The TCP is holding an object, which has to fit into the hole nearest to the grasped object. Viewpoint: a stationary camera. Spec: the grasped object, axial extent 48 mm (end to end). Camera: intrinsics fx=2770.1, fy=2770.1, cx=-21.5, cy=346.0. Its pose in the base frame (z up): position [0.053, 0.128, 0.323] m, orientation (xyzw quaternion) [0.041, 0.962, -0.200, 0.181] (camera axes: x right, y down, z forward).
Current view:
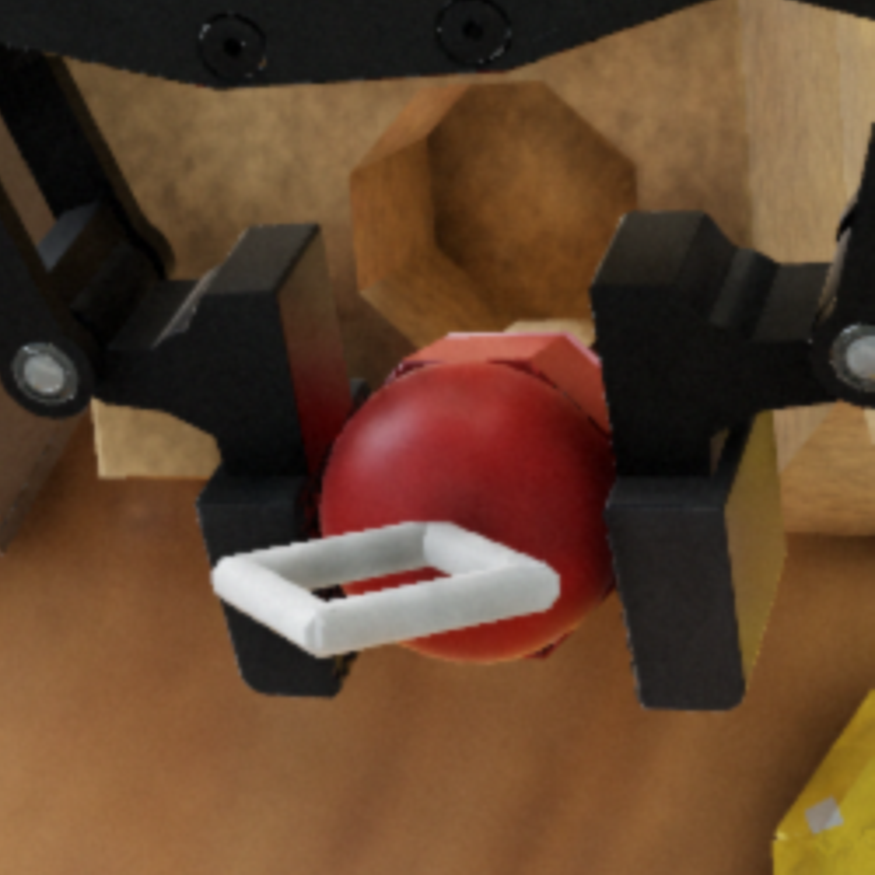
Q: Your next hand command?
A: Swing the object's back end 4° down in the image, pivoting on its leading end. Shift the object 5.2 mm left and 17.0 mm up in the image. Then slide it straight in.

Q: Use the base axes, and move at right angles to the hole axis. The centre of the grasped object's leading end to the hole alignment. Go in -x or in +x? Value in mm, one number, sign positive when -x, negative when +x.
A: -1.1

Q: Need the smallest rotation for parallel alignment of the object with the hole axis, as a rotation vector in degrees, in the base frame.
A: [-3, 3, -1]

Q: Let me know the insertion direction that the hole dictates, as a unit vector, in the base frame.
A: [-0.18, -0.55, -0.82]
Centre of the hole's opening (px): (493, 230)
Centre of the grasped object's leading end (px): (519, 473)
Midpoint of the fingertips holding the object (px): (505, 602)
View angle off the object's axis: 19°
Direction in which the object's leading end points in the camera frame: [0.43, -0.16, 0.89]
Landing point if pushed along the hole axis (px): (547, 448)
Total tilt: 4°
